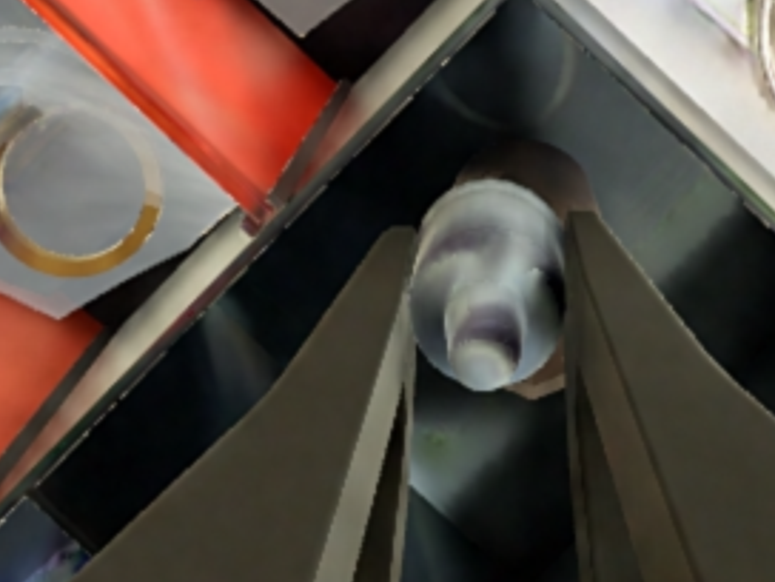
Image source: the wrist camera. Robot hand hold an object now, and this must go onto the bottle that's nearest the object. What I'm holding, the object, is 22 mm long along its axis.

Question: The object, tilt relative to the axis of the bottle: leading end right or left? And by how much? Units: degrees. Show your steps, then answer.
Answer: Leading end at [492, 254]
20 mm back along its center line: [486, 350]
If it were straight, that would be at [491, 350]
The difference has a component of 4.6 px left
At about 11.28 px/mm, that's 4.6 / 11.28 = 0.4 mm
Its back end leans asin(0.4 / 20) = 1° that way, so its leading end points right
=> right, 1°
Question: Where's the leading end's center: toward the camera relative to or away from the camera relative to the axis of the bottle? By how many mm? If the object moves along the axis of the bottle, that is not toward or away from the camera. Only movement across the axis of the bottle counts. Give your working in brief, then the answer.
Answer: Leading end at [492, 254], bottle at [533, 341]
Gap along the axis ≈ 0.9 mm
Pushed straight on, it lands at [492, 250]
Its miss has a component of 92.2 px toward the camera
Scale that way ≈ 8.96 px/mm
Offset = 92.2 / 8.96 = 10.3 mm
=> toward, 10.3 mm
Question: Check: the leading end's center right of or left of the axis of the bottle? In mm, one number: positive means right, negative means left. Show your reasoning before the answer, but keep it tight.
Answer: Leading end at [492, 254], bottle at [533, 341]
Gap along the axis ≈ 0.9 mm
Pushed straight on, it lands at [492, 250]
Its miss has a component of 37.9 px left
Scale that way ≈ 9.1 px/mm
Offset = 37.9 / 9.1 = 4.2 mm
=> -4.2
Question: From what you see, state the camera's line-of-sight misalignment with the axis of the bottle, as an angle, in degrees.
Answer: 28°
